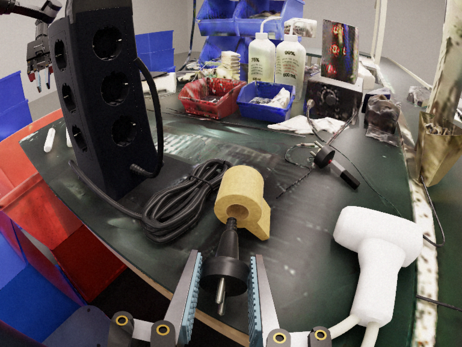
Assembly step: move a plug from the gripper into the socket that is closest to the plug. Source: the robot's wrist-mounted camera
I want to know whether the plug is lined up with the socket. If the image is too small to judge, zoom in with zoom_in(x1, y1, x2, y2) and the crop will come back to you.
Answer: zoom_in(180, 180, 280, 280)
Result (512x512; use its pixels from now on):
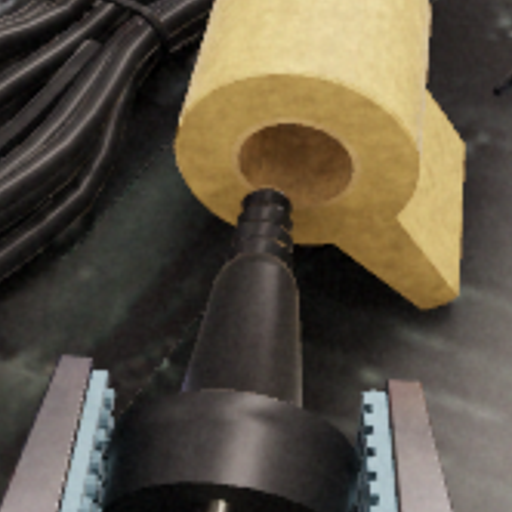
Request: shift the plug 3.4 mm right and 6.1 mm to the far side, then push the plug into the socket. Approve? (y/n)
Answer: No. That move goes the wrong way. Tilt the plug's tail end 3° left and 3° to the far side, pivoting on its leading end. Shift the plug 3.4 mm right and 6.1 mm to the near side. Then guide it straight in.
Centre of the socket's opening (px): (295, 165)
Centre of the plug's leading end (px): (268, 194)
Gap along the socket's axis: 1.9 mm
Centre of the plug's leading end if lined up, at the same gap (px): (294, 173)
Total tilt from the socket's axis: 4°
